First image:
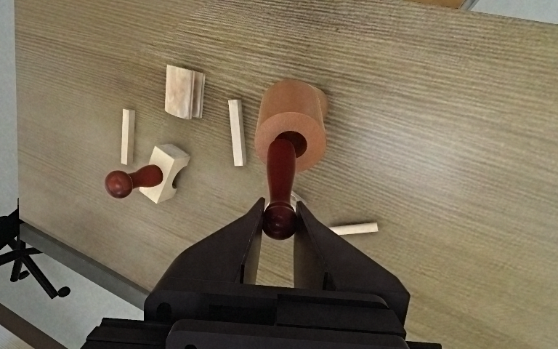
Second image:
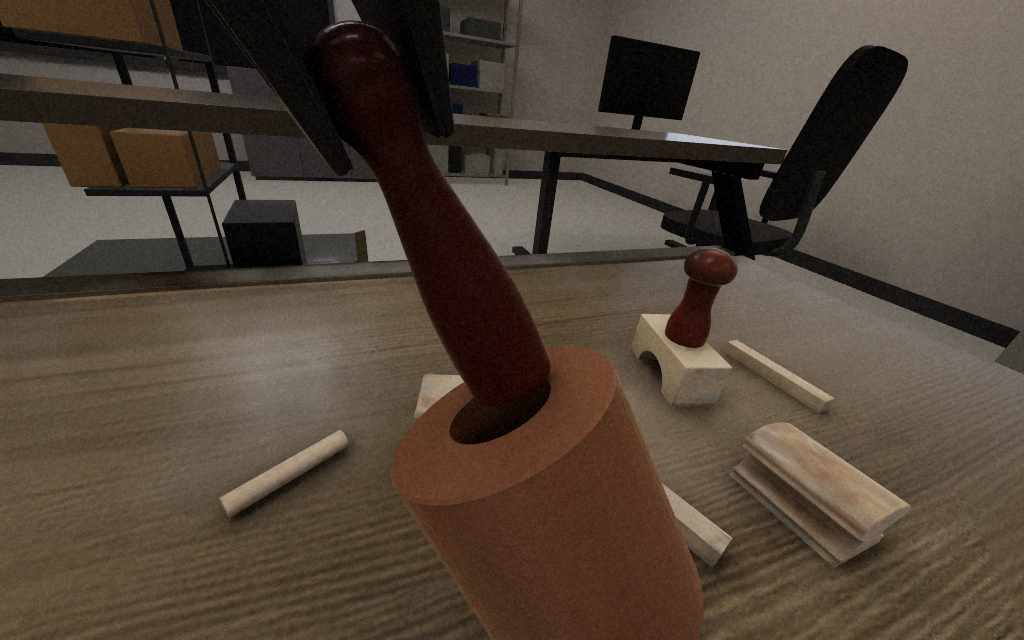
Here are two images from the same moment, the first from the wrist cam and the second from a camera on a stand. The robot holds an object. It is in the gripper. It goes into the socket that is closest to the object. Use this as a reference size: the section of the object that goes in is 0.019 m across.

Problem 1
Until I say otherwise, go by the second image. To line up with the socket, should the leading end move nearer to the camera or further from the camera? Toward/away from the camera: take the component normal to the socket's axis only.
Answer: nearer

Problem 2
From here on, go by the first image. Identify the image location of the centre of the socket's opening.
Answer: x=290, y=145

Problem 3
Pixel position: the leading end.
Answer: x=281, y=149

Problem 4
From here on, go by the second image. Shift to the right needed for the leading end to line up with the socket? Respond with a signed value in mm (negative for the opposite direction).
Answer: -4.9

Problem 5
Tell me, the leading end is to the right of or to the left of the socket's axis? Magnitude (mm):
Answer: right, 4.9 mm

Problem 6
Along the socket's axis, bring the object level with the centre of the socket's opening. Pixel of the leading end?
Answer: x=517, y=388

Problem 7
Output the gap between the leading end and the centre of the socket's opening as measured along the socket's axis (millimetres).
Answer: 1.4 mm

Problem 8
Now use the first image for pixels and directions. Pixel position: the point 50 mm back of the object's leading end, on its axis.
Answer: x=279, y=202

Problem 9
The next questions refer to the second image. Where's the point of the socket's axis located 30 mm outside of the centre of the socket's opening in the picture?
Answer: x=431, y=273

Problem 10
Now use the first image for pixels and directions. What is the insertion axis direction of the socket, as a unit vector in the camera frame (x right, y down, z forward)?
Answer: [0.03, -0.64, 0.77]

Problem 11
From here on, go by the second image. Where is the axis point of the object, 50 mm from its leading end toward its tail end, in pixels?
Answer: x=400, y=155

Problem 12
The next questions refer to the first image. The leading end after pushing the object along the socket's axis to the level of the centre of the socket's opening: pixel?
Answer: x=281, y=148

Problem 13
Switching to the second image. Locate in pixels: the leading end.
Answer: x=514, y=382

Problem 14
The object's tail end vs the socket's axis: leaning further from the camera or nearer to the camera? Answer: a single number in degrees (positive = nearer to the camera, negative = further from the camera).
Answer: 0

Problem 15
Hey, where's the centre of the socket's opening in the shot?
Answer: x=499, y=406

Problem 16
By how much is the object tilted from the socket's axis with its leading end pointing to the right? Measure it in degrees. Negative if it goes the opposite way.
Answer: 0

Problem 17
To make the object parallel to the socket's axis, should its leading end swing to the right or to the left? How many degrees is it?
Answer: 0 degrees

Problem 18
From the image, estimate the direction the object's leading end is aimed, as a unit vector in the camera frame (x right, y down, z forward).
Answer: [0.42, 0.87, 0.25]

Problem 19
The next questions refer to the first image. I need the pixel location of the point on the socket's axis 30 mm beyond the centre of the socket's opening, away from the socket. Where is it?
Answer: x=290, y=173

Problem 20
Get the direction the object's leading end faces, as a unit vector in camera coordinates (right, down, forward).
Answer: [0.03, -0.64, 0.77]

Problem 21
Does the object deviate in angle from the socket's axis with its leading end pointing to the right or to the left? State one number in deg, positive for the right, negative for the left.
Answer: 0
